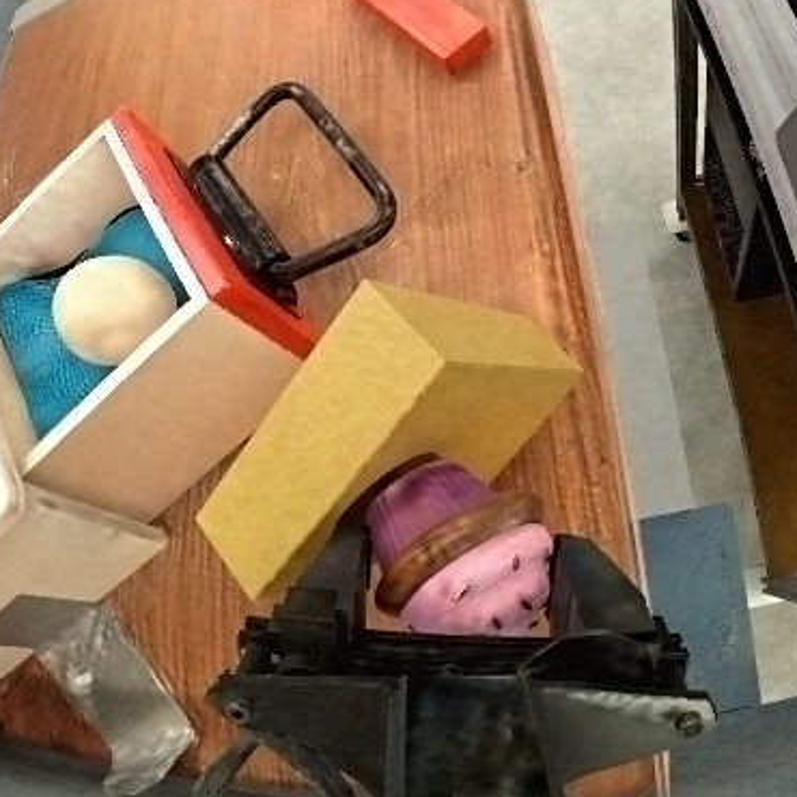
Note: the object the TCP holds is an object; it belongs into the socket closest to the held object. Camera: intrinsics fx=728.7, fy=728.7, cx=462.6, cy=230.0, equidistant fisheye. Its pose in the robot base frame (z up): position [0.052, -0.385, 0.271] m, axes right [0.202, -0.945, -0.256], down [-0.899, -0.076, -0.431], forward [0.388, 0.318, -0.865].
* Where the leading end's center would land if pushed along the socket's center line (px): (406, 486)
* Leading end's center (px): (411, 491)
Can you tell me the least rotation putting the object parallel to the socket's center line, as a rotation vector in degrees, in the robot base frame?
[4, -3, 7]
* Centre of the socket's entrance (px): (387, 502)
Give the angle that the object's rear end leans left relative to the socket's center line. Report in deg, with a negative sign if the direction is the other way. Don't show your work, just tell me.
8
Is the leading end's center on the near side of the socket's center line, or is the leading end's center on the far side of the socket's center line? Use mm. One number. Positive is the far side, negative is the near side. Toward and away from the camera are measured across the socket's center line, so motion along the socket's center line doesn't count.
-0.1
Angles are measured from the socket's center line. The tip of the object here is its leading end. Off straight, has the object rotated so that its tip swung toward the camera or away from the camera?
Away from the camera
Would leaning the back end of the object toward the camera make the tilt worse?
Yes
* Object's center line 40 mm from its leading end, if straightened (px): (509, 596)
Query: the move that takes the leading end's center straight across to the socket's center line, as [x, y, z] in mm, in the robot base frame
[-5.6, 3.9, 1.2]
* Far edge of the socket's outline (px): (401, 516)
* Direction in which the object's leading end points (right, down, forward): [-0.55, -0.62, 0.57]
